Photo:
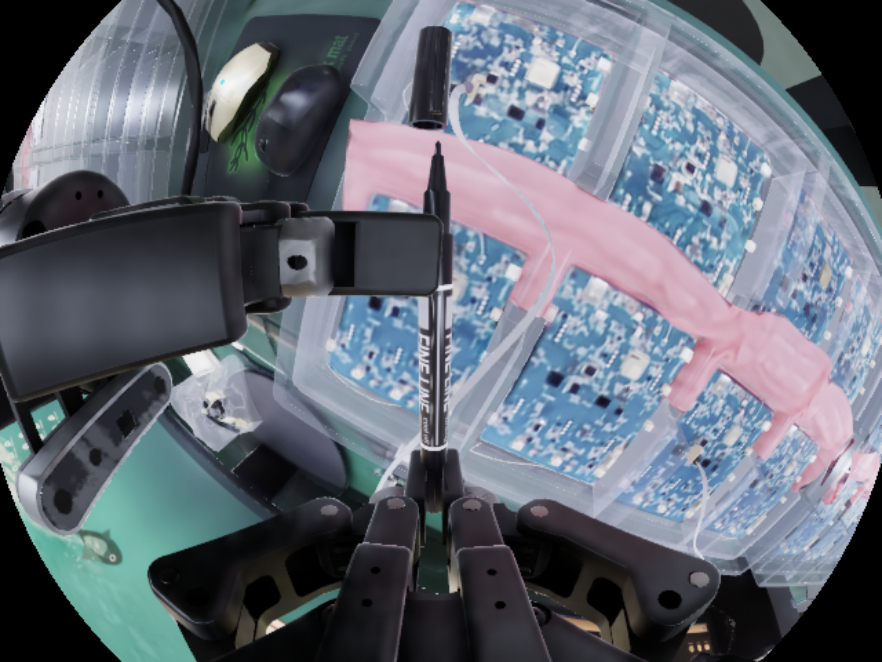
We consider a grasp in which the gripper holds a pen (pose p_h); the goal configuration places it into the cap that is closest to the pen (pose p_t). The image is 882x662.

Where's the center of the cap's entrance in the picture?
(427, 125)

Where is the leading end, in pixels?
(438, 141)

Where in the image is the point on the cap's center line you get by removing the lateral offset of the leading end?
(426, 140)

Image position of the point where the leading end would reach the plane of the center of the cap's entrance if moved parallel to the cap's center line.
(439, 126)

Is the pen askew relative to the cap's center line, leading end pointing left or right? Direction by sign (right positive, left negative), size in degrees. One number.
-3

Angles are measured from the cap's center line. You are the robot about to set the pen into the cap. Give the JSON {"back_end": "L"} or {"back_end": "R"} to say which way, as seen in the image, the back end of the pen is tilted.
{"back_end": "R"}
